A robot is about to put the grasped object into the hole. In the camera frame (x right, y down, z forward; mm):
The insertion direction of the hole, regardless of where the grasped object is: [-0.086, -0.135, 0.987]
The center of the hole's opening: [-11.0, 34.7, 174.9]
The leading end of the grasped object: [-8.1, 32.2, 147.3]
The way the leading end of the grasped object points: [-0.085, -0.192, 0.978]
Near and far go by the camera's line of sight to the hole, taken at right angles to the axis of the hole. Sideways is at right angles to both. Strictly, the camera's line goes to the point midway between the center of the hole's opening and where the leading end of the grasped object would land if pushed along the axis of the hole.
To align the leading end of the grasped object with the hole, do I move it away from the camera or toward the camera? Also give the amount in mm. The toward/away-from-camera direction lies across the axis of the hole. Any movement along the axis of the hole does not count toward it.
Away, 6.1 mm
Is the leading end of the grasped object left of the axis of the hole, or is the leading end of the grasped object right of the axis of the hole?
Right
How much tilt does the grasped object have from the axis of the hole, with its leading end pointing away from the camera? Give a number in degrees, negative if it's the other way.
-3.3
